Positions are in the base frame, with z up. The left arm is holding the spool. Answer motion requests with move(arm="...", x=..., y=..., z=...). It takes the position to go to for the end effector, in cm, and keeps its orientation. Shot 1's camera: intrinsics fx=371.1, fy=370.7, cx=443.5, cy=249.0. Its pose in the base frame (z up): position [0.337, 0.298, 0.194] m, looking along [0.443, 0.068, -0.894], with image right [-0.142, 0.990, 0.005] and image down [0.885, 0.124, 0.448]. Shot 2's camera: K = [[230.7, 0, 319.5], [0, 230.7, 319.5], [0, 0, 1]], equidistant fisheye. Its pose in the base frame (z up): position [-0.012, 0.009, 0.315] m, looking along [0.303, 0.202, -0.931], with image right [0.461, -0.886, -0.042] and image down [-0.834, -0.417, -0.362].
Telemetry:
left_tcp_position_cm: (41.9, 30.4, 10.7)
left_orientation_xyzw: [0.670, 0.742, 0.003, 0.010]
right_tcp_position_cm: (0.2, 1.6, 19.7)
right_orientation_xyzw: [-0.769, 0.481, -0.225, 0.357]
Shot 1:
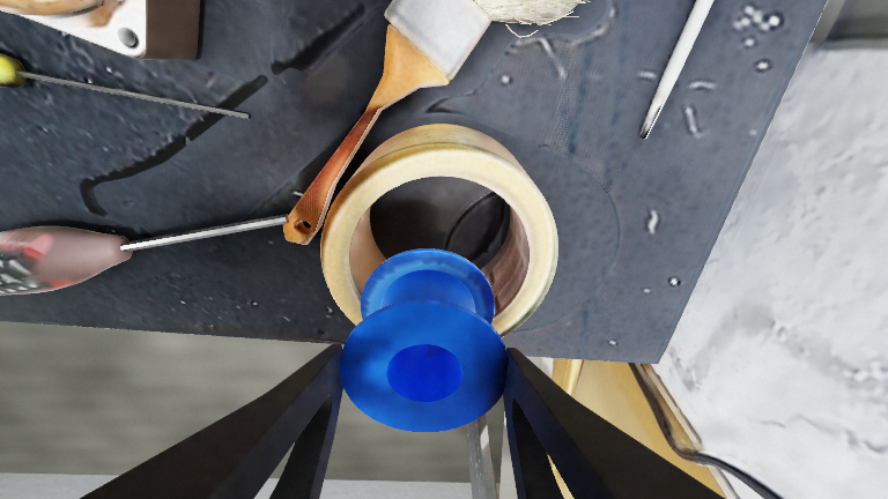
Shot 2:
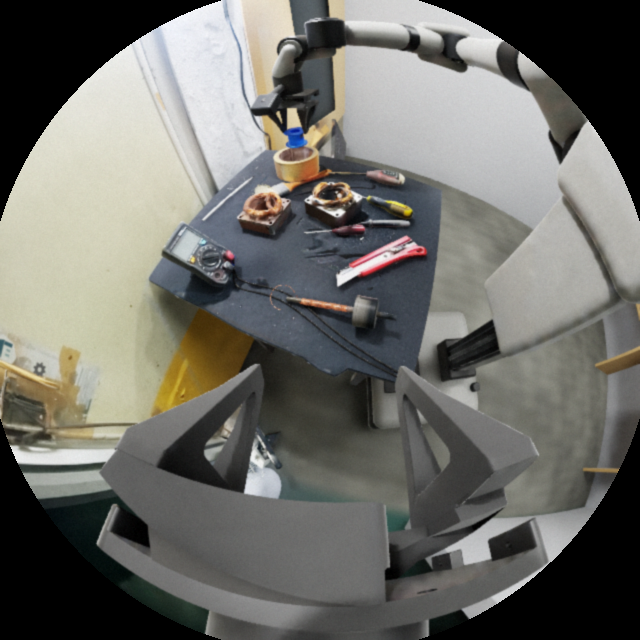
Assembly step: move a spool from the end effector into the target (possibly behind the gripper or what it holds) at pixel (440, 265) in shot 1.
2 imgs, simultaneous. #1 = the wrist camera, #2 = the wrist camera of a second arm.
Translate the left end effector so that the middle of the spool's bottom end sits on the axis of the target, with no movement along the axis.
move(arm="left", x=41.5, y=30.8, z=10.7)
